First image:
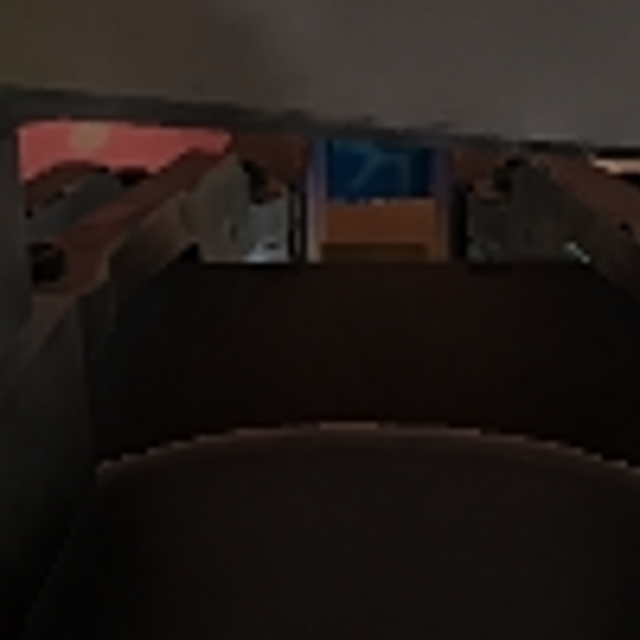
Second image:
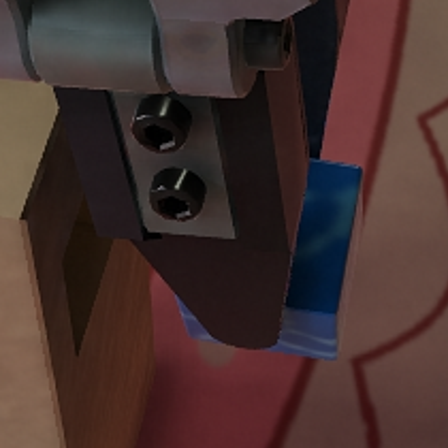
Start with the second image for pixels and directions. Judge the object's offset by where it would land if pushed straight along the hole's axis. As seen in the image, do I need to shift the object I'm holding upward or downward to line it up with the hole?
downward
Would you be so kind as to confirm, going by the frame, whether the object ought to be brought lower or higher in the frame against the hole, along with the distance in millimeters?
Lower, 2.2 mm
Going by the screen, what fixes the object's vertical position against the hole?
Bring it lower
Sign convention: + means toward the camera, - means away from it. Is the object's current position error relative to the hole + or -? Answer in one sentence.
The error is +.
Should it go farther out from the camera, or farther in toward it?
Farther out from the camera, 3.8 mm.
